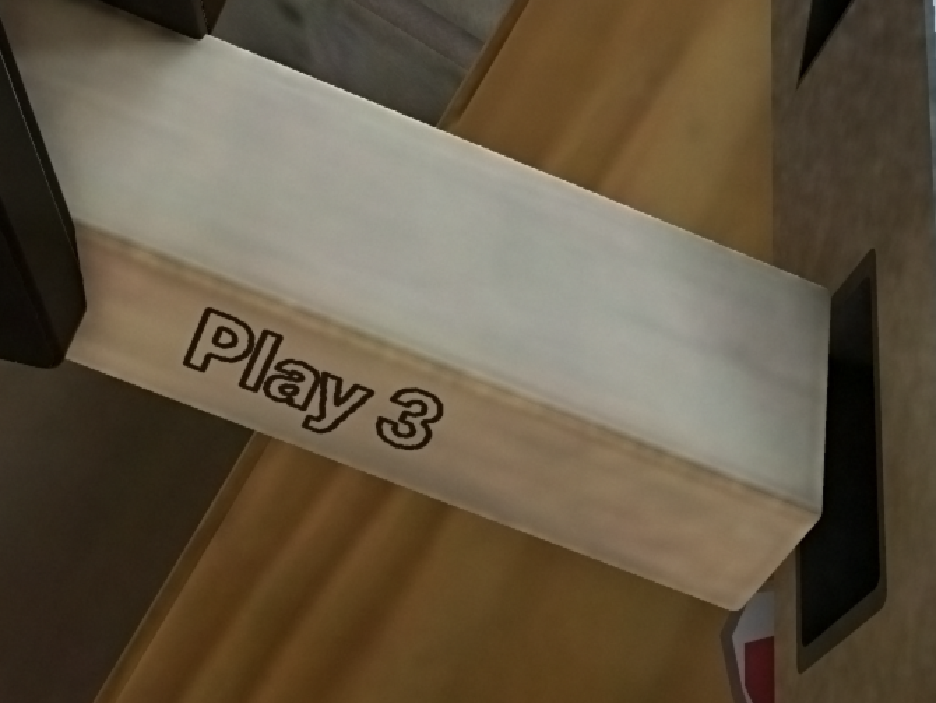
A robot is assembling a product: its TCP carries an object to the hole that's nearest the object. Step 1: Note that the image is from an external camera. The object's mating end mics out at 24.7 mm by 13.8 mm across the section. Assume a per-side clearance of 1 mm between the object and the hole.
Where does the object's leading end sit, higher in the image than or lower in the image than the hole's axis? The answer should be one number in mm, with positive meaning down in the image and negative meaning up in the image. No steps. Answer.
-0.4
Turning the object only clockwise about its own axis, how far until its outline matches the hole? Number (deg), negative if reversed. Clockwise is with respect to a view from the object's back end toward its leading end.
15
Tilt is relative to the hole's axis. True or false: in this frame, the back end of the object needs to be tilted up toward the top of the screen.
False
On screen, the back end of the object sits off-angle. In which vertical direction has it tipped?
Up
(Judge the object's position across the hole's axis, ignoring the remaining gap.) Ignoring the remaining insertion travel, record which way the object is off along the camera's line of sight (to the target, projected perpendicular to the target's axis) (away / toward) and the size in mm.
Toward, 2.7 mm
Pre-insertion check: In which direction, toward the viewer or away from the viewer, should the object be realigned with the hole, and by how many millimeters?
Away from the viewer, 2.7 mm
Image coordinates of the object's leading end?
(787, 448)
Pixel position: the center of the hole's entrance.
(835, 461)
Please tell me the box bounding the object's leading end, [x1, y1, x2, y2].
[738, 286, 835, 618]
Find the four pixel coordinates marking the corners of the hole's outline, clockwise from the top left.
(870, 271), (880, 584), (801, 650), (798, 358)
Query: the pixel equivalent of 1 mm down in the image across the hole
12.4
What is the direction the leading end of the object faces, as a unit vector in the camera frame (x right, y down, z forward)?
[0.92, 0.36, 0.15]
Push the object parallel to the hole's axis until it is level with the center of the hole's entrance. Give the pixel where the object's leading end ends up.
(848, 458)
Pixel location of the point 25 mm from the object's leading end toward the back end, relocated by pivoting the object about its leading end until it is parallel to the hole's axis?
(478, 400)
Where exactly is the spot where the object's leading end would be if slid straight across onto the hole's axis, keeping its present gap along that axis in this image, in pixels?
(776, 452)
